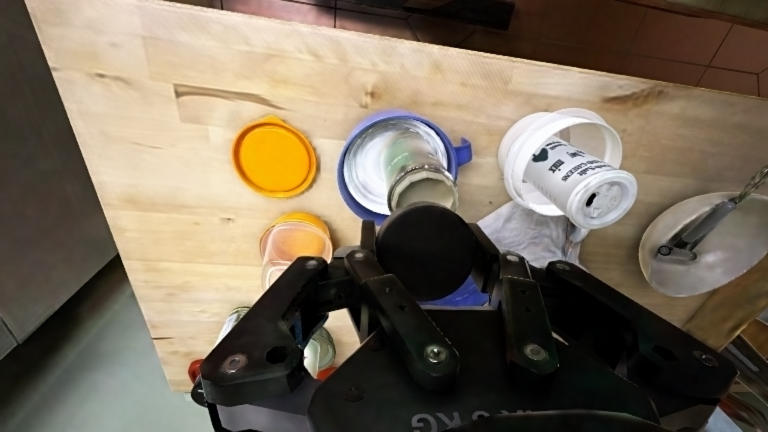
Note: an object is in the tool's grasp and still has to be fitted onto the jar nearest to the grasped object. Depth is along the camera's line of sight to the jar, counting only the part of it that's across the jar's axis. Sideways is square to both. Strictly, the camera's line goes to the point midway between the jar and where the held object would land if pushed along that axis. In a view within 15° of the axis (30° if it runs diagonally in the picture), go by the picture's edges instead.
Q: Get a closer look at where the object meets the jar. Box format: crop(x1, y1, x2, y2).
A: crop(320, 160, 490, 330)
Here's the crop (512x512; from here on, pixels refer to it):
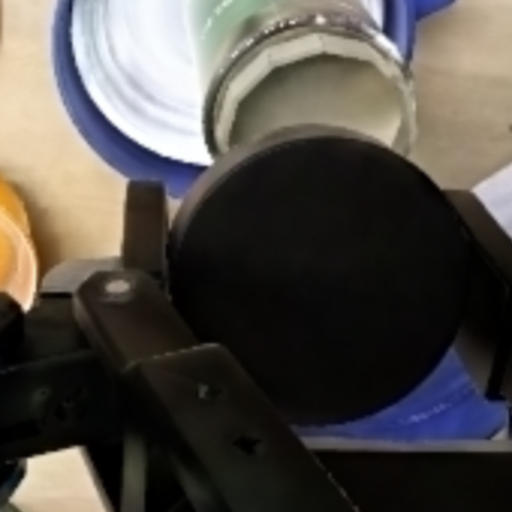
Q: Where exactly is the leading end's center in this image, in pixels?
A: [307, 264]
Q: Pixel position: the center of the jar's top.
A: [319, 138]
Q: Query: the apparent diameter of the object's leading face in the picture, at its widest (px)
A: 285 px
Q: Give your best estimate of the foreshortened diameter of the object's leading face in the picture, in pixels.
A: 269 px
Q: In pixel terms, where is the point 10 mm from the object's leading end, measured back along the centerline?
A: [318, 282]
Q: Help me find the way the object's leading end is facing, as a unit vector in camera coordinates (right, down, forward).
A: [-0.06, -0.19, 0.98]
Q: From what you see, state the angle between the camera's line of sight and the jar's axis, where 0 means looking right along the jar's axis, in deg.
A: 31°
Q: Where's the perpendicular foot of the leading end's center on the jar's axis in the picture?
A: [371, 264]
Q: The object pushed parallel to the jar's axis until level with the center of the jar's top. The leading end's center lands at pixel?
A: [267, 138]
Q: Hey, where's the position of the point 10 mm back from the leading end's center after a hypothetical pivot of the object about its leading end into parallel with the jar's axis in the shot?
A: [318, 300]
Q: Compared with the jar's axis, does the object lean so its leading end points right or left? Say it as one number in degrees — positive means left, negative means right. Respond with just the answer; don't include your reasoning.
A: 6
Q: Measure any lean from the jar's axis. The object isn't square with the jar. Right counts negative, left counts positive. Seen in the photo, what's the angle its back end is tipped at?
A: -6°
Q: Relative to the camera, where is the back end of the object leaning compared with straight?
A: Toward the camera
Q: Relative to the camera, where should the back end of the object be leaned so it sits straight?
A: Away from the camera
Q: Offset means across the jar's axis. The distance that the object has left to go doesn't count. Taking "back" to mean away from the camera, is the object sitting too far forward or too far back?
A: too far forward
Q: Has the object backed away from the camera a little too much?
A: No
